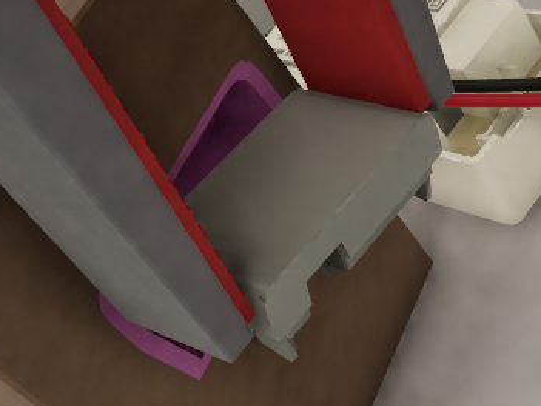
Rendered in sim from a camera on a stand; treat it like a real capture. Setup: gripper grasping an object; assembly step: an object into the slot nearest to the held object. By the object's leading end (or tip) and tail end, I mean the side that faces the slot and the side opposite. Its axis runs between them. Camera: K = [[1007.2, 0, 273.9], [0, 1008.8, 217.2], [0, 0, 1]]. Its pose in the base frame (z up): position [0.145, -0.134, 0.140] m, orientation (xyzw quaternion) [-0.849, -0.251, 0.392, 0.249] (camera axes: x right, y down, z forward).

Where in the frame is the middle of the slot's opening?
[218, 217]

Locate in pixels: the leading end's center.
[241, 200]

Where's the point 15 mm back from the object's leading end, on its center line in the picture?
[314, 224]

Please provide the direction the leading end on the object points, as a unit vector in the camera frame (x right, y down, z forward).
[-0.73, -0.24, 0.64]

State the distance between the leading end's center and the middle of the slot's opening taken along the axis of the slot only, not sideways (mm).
6.7

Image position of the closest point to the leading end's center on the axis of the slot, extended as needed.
[248, 216]

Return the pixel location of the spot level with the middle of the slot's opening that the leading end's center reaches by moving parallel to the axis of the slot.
[211, 201]

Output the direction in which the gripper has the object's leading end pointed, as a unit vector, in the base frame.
[-0.97, -0.13, 0.18]

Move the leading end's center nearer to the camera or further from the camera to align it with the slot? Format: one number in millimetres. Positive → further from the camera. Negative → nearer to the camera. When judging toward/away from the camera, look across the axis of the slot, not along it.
+1.4

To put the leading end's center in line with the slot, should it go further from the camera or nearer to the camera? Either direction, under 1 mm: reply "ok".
further

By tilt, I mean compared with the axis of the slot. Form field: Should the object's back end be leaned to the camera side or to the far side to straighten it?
The back end should be leaned 2° to the camera side.

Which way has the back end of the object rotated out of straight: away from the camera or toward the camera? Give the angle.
Away from the camera, 2°

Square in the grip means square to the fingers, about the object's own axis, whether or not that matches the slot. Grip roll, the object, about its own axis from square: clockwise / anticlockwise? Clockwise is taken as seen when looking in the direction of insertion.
clockwise

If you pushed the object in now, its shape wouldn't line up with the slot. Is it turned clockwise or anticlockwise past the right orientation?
It's turned clockwise past it.

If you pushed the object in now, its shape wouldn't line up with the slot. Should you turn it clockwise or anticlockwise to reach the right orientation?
Turn it anticlockwise.

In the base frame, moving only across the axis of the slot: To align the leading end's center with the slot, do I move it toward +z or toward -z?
-z

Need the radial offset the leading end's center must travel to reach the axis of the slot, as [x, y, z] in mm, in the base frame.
[0.3, -1.0, -2.7]

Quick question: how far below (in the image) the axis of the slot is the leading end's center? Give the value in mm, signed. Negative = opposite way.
-2.6

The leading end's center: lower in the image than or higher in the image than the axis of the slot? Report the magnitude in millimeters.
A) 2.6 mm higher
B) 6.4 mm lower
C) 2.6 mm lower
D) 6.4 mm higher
A

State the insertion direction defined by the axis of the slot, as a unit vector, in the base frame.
[-0.95, -0.31, 0.00]
